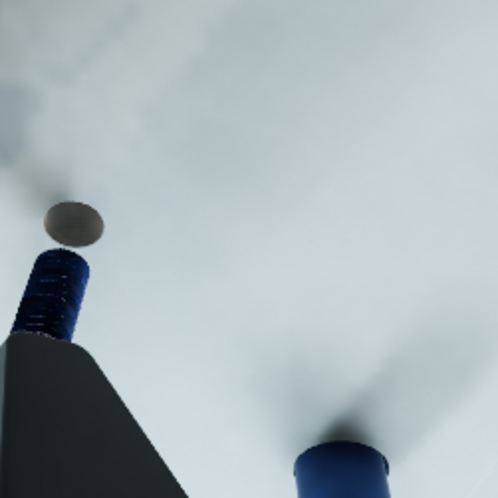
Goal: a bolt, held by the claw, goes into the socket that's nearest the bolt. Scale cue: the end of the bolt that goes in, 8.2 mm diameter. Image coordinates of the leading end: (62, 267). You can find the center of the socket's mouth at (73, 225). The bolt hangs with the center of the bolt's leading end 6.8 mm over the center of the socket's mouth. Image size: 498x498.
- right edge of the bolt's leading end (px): (90, 274)
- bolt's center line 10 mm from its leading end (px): (46, 319)
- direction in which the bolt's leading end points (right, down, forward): [0.19, -0.52, 0.83]
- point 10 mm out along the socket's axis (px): (65, 273)
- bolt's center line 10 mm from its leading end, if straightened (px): (53, 320)
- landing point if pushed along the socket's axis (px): (68, 235)
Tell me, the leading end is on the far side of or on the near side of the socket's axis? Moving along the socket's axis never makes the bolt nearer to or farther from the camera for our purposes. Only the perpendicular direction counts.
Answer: far side
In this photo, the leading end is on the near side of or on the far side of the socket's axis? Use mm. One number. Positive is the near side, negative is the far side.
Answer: -2
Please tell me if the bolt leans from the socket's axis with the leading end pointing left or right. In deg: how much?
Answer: 5.6° right
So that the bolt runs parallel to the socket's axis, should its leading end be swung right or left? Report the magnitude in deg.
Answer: 5.6° left
